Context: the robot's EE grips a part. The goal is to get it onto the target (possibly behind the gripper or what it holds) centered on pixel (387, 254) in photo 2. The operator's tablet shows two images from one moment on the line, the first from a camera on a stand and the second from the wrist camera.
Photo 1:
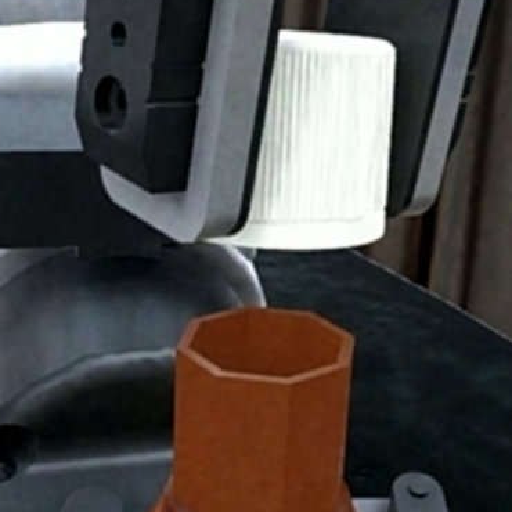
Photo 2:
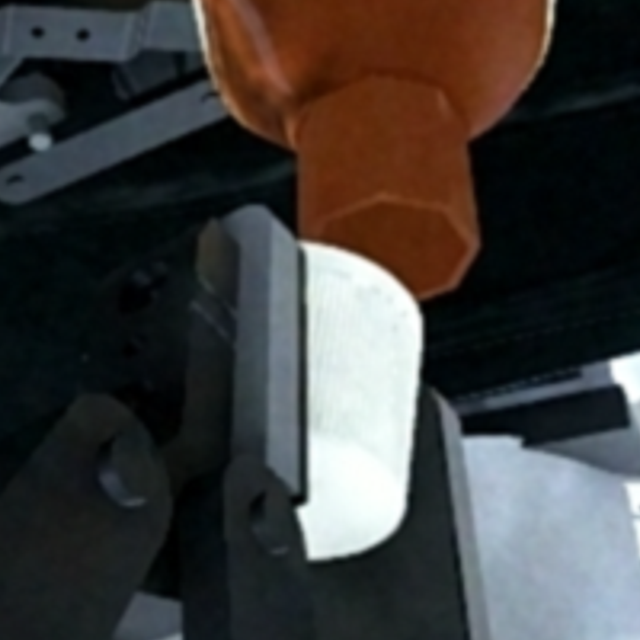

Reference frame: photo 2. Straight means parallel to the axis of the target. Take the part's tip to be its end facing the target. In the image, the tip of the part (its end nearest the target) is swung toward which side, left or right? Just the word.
right
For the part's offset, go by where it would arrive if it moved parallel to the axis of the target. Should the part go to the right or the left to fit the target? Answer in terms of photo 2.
It should go to the right.
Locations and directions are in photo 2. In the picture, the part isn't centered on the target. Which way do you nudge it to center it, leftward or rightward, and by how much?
Rightward, 11 mm
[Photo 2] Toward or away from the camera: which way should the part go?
Away from the camera
